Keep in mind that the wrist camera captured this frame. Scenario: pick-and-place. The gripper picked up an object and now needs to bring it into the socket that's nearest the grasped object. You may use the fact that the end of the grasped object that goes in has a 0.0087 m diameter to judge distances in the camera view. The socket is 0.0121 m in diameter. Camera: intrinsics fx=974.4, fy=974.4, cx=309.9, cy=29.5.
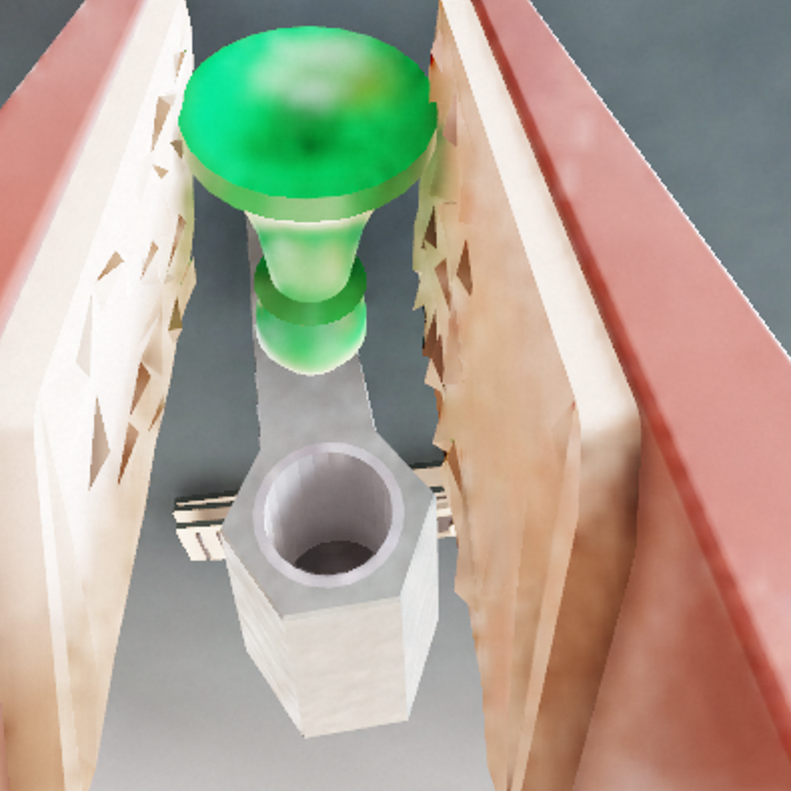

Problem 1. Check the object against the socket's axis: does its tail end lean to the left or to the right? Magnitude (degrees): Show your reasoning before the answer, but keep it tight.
Leading end at [311, 349]
20 mm back along its center line: [308, 172]
If it were straight, that would be at [288, 160]
The difference has a component of 18.1 px to the right
At about 14.36 px/mm, that's 18.1 / 14.36 = 1.3 mm
Its tail end leans asin(1.3 / 20) = 4° that way, so its leading end points to the left
Final answer: 4° right

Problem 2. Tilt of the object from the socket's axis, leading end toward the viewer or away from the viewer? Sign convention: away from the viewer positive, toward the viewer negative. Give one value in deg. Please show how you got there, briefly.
Leading end at [311, 349]
20 mm back along its center line: [308, 172]
If it were straight, that would be at [288, 160]
The difference has a component of 13.5 px toward the viewer
At about 9.4 px/mm, that's 13.5 / 9.4 = 1.4 mm
Its tail end leans asin(1.4 / 20) = 4° that way, so its leading end points away from the viewer
Final answer: 4

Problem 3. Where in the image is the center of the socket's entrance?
[328, 510]

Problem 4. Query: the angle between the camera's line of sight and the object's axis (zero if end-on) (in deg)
35

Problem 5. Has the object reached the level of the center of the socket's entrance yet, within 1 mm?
No

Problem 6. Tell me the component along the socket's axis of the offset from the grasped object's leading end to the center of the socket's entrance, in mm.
22.8

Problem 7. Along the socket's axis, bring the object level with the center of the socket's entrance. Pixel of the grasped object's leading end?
[330, 510]
